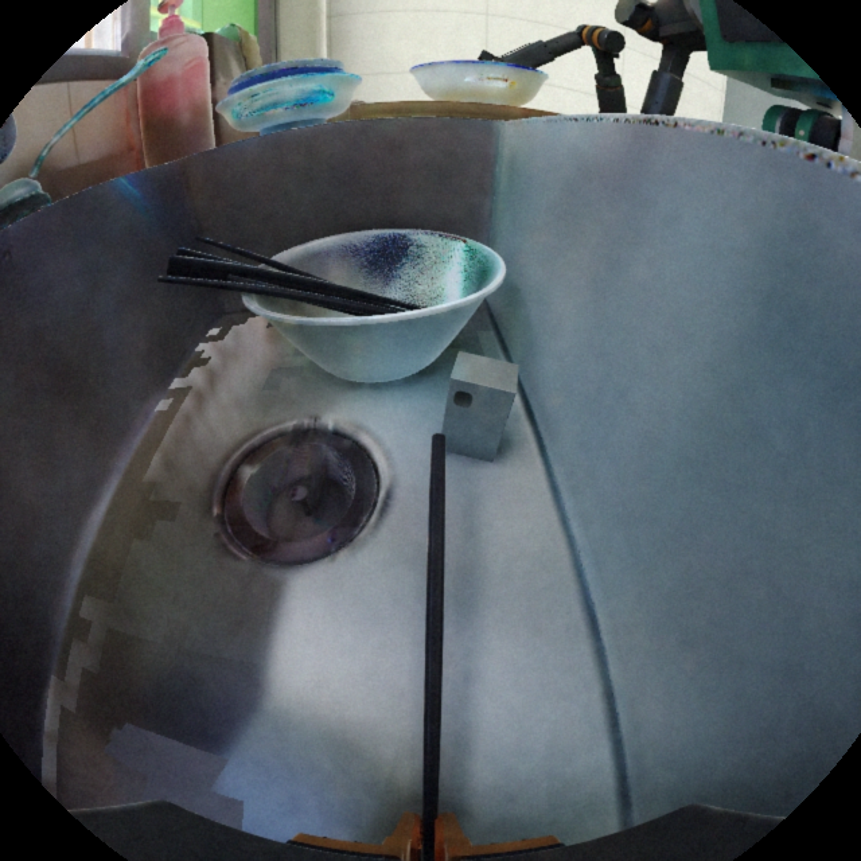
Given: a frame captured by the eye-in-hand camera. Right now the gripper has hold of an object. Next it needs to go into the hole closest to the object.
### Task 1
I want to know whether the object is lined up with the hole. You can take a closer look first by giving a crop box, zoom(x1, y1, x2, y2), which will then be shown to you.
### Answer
zoom(380, 340, 520, 480)
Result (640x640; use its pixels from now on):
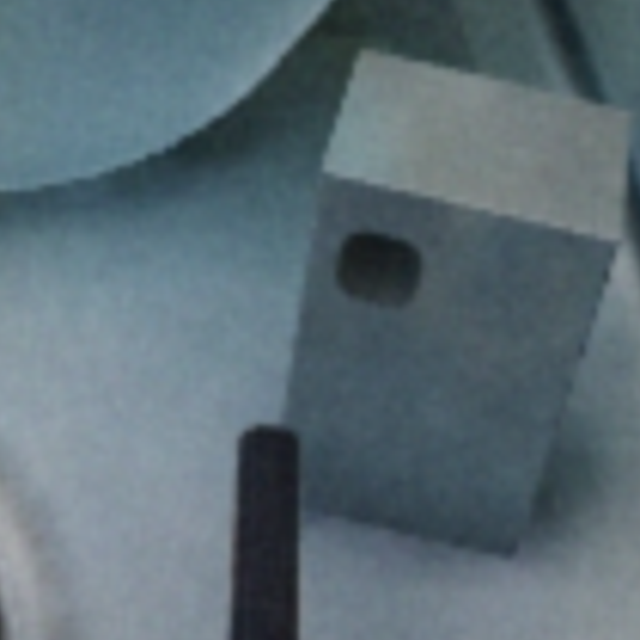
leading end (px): [267, 441]
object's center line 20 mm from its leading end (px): [265, 597]
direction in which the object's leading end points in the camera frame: [0.02, -0.80, 0.60]
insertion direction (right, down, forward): [0.23, -0.69, 0.68]
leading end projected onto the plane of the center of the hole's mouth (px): [315, 284]
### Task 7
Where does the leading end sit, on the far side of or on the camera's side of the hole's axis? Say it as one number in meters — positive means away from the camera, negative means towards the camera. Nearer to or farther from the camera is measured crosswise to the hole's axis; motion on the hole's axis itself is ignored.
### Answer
+0.0052
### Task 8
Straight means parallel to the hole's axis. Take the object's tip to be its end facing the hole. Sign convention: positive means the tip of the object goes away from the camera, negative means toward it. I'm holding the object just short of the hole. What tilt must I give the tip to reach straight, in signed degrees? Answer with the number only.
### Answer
6
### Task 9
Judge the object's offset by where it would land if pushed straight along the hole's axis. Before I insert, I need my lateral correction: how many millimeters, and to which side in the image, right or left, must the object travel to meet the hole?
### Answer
6.9 mm, right
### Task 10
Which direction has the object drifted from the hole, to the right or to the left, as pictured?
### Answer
It has drifted to the left.
